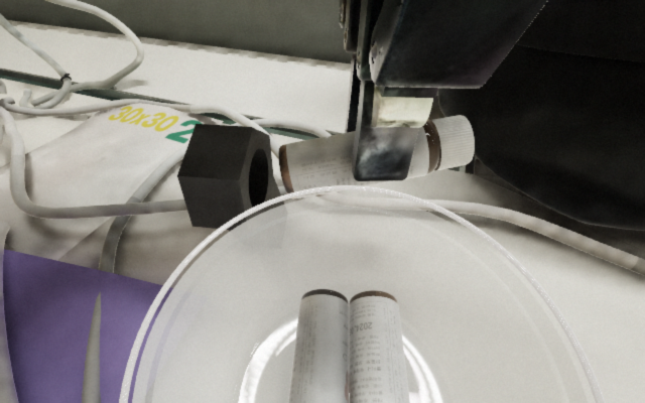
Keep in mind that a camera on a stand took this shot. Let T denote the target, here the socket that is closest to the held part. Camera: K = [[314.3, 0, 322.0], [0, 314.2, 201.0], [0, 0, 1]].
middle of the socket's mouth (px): (259, 179)
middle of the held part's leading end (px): (284, 172)
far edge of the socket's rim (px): (268, 179)
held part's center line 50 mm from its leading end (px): (398, 151)
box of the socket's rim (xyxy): [248, 148, 268, 210]
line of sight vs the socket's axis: 72°
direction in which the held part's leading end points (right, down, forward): [-0.98, 0.18, 0.05]
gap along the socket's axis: 11.6 mm
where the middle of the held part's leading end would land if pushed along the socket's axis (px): (258, 170)
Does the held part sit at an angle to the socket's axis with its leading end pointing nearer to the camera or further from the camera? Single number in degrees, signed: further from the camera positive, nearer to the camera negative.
-4
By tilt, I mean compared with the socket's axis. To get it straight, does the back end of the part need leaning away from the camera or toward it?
Toward the camera
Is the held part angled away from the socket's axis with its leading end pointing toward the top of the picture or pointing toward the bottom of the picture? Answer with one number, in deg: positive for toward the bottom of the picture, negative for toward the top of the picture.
14
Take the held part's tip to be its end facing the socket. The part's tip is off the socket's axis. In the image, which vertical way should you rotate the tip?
Up
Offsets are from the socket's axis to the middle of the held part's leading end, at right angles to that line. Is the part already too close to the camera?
Yes
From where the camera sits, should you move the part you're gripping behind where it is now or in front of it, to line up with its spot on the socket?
Behind
